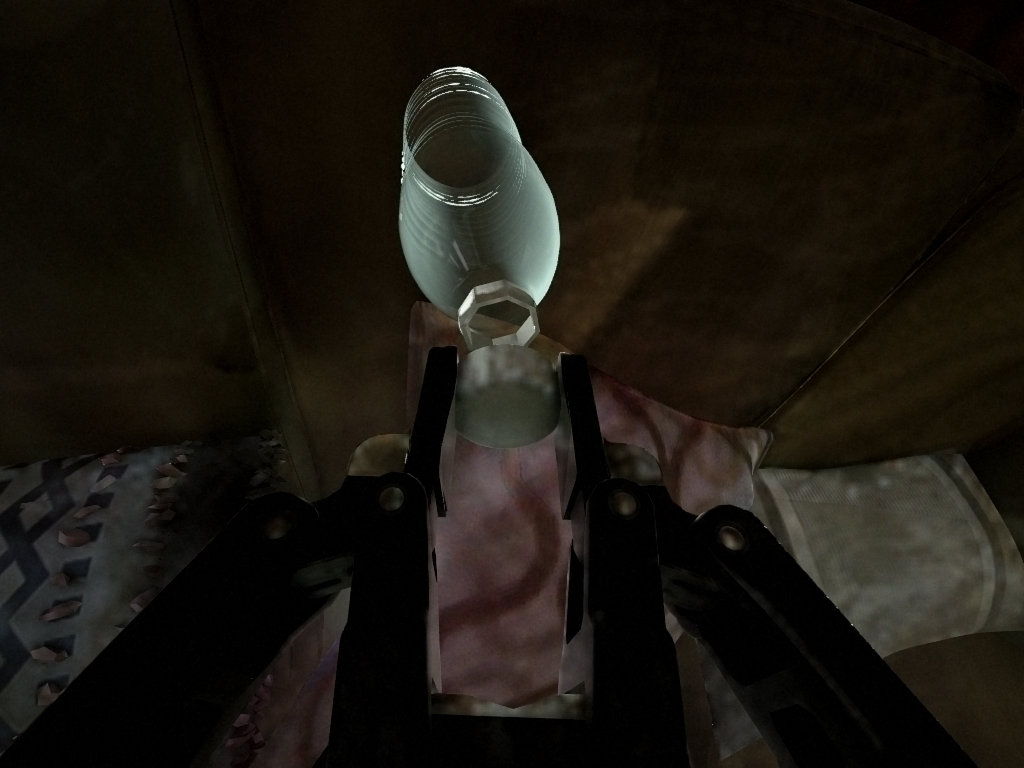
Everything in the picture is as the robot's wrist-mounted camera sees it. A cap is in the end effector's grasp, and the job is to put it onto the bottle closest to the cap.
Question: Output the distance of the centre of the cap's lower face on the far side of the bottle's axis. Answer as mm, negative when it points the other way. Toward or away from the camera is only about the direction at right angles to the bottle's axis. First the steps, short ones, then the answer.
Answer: Leading end at (505, 384), bottle at (501, 329)
Gap along the axis ≈ 20.6 mm
Pushed straight on, it lands at (496, 335)
Its miss has a component of 4.6 px to the far side
Scale that way ≈ 2.52 px/mm
Offset = 4.6 / 2.52 = 1.8 mm
Final answer: +1.8
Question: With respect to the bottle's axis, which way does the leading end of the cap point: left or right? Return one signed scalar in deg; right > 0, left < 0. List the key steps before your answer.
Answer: Leading end at (505, 384)
10 mm back along its center line: (505, 412)
If it were straight, that would be at (510, 412)
The difference has a component of 5.1 px left
At about 3.89 px/mm, that's 5.1 / 3.89 = 1.3 mm
Its tail end leans asin(1.3 / 10) = 7° that way, so its leading end points right
Final answer: +7
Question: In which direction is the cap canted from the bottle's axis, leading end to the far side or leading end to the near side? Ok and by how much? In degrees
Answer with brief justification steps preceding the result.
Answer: Leading end at (505, 384)
10 mm back along its center line: (505, 412)
If it were straight, that would be at (510, 412)
The difference has a component of 0.6 px to the near side
At about 2.44 px/mm, that's 0.6 / 2.44 = 0.2 mm
Its tail end leans asin(0.2 / 10) = 1° that way, so its leading end points to the far side
Final answer: far side, 1 deg
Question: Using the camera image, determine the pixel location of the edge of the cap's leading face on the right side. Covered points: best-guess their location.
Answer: (559, 378)
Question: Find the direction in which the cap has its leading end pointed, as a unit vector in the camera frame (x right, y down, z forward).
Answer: [-0.01, -0.73, 0.69]
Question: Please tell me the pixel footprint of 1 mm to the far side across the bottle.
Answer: 2.5
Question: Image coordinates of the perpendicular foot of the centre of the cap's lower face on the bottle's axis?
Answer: (510, 378)
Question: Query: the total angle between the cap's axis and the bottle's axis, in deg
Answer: 8 deg
